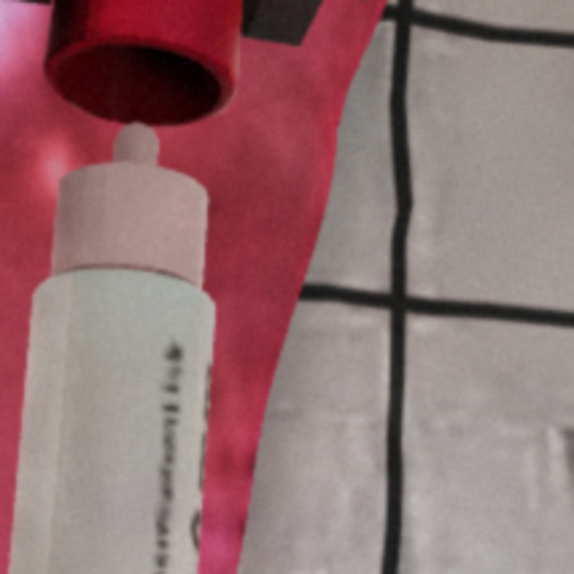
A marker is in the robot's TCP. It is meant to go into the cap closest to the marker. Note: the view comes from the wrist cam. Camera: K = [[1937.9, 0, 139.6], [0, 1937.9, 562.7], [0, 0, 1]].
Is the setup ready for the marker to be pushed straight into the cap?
No. Tilt the marker's tail end 2.4 degrees toward the viewer, pivoting on its leading end. Then guide it straight in.
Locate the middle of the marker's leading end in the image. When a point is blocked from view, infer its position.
[138, 124]
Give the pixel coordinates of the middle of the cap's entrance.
[139, 85]
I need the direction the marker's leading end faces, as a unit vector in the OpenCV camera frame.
[0.07, -0.98, 0.19]
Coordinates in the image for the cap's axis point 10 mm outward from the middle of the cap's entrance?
[127, 195]
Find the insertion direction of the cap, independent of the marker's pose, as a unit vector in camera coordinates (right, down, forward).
[0.10, -0.97, 0.23]
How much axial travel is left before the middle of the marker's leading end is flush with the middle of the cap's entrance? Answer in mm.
4 mm
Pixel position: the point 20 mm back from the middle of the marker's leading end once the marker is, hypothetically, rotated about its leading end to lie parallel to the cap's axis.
[113, 349]
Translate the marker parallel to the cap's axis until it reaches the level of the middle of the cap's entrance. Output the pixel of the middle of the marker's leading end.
[142, 85]
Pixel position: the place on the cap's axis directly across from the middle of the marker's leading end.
[135, 124]
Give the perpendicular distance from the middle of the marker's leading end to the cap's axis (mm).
0 mm
